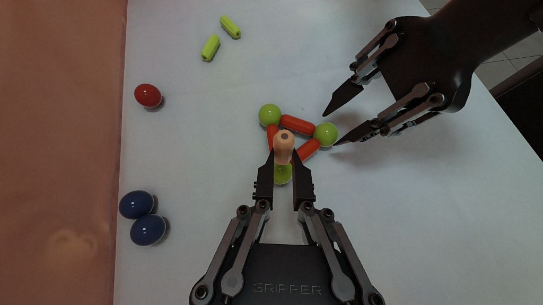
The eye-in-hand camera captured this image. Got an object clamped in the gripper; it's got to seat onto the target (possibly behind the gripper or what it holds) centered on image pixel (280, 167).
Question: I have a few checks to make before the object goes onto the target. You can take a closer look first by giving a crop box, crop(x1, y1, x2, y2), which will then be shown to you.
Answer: crop(220, 140, 320, 240)
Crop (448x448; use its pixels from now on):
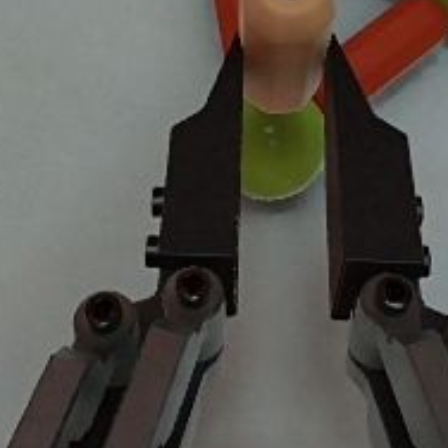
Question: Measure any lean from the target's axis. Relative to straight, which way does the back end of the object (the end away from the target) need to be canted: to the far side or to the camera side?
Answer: Camera side
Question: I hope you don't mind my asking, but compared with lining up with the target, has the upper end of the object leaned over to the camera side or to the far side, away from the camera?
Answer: Far side
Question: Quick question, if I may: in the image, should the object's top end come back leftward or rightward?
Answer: It should come back 2° rightward.
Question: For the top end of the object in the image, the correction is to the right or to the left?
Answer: right
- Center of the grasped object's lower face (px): [273, 123]
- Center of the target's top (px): [271, 124]
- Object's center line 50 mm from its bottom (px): [282, 46]
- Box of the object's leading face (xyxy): [218, 73, 326, 175]
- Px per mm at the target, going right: 3.7
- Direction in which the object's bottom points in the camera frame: [0.01, 0.40, 0.92]
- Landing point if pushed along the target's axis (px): [272, 125]
